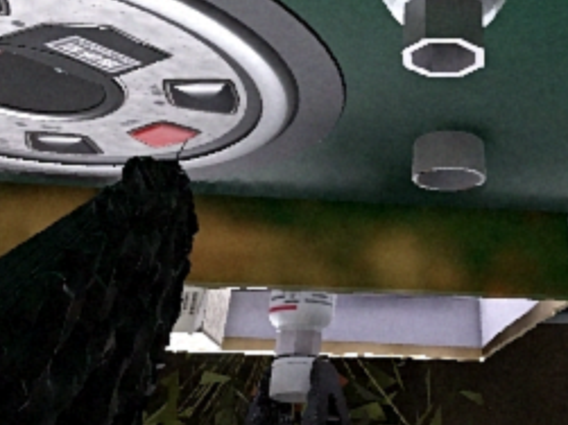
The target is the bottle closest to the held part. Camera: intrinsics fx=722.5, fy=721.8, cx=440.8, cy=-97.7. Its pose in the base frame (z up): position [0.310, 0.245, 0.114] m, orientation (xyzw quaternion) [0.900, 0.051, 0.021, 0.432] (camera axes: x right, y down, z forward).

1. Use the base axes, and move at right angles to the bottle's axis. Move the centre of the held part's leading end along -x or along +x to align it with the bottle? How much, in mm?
2.9 mm -x
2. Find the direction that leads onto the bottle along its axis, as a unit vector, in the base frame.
[0.00, 0.00, -1.00]
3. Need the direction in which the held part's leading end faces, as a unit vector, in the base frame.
[0.00, -0.10, -0.99]
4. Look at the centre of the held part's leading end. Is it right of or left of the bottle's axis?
Right
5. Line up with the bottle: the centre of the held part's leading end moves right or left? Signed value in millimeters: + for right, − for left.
-2.8
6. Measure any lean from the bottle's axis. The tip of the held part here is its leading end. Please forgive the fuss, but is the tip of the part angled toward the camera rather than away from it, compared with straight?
No
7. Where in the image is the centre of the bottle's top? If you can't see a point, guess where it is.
(296, 356)
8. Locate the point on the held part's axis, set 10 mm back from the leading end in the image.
(298, 385)
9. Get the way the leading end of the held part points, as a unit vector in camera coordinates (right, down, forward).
[-0.01, -0.71, 0.70]
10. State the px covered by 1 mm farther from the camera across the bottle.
0.2
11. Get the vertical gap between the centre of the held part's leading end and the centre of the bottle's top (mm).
3.2
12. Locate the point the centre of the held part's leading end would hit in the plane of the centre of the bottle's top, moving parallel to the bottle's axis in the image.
(302, 356)
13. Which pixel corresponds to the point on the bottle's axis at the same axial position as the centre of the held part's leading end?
(295, 363)
